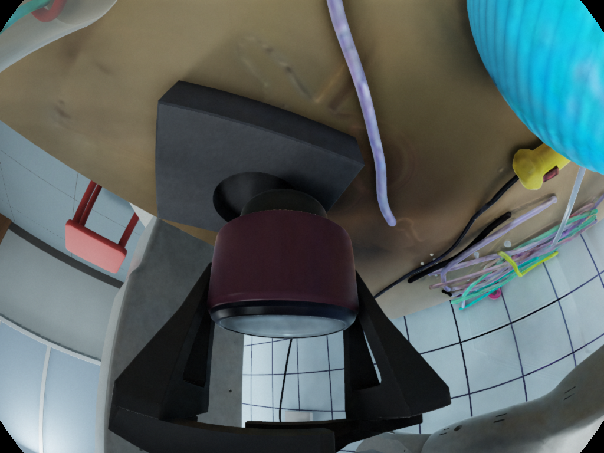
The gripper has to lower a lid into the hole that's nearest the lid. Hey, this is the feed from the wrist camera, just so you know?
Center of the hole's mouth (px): [256, 205]
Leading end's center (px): [284, 214]
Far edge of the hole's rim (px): [256, 231]
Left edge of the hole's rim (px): [213, 202]
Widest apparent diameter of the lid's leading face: 80 px
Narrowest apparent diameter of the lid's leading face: 49 px
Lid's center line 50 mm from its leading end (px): [282, 298]
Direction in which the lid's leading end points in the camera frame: [-0.02, -0.82, 0.57]
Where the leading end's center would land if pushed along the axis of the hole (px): [284, 212]
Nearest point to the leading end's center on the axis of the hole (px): [256, 208]
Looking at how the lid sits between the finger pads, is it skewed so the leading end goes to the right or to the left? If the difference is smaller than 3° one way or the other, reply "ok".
ok
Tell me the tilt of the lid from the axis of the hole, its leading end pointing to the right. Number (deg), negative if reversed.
0
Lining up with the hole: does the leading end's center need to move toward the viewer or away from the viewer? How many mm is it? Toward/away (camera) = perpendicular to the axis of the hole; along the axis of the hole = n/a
Toward, 4 mm
